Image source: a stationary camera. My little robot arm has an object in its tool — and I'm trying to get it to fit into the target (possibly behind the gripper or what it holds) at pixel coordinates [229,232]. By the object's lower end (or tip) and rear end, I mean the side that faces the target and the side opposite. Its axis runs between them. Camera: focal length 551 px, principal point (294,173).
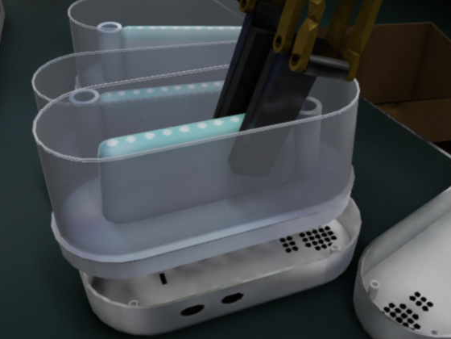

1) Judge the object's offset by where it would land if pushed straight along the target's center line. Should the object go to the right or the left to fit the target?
It should go to the right.
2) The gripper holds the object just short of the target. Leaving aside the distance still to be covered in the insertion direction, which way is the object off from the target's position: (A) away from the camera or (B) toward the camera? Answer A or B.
B
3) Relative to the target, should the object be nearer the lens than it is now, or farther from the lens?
Farther
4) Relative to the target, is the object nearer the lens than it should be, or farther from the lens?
Nearer
